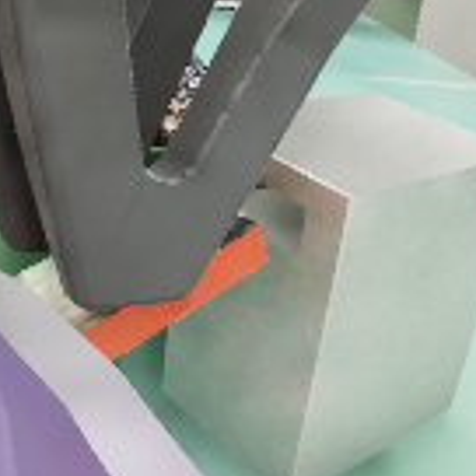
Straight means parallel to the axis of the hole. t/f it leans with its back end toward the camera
false

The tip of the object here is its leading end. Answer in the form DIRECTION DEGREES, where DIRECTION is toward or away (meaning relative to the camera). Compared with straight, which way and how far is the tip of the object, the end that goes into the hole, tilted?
toward 9

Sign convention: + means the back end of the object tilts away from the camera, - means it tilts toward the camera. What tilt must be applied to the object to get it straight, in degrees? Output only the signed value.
-9

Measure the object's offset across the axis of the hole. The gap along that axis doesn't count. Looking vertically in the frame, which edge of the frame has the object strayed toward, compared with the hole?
The bottom edge

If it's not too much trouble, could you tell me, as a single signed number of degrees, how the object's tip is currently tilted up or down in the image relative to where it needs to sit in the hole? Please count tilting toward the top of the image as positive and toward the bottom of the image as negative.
+16°

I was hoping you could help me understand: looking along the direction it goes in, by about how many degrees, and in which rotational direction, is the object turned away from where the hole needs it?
10° counterclockwise

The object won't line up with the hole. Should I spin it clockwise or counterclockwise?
Spin it 10° clockwise.

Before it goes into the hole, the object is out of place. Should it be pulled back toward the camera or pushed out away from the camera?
Pulled back
